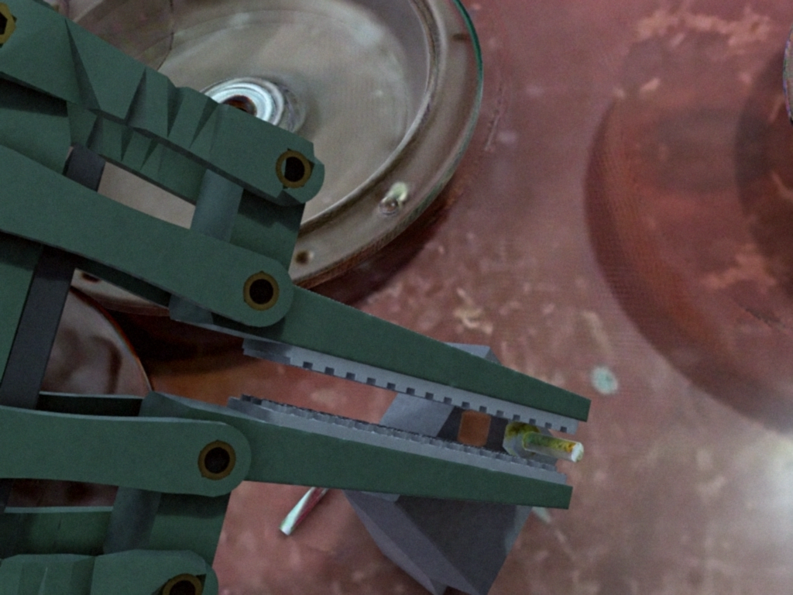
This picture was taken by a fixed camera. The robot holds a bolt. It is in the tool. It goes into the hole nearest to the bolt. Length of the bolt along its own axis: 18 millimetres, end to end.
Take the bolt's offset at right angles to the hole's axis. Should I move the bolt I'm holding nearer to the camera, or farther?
I should move it nearer.

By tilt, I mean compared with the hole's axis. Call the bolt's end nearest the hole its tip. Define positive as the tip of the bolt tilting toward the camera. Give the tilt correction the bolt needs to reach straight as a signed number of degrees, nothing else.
5.2

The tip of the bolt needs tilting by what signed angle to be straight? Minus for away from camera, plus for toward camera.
+5.2°

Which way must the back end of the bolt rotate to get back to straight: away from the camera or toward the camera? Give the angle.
Away from the camera, 5.2°
